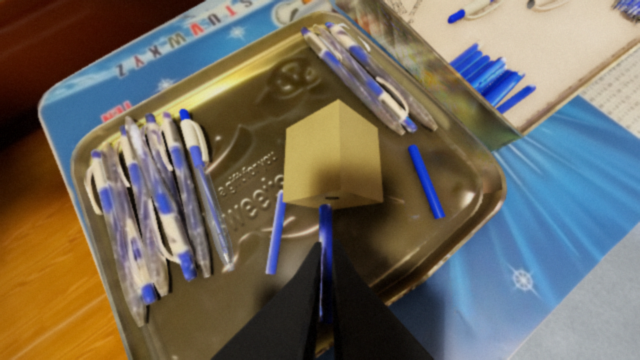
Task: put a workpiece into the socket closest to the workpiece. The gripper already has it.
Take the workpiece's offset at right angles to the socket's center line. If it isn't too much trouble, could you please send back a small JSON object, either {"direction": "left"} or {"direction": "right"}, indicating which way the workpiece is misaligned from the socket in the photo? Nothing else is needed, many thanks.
{"direction": "left"}

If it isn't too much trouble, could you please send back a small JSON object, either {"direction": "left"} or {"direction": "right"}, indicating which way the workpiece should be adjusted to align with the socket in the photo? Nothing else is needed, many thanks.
{"direction": "right"}

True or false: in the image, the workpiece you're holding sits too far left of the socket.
True

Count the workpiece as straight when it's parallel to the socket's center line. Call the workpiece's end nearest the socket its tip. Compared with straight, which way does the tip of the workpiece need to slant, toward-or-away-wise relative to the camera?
Away from the camera

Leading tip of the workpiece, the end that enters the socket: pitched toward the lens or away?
Toward the lens
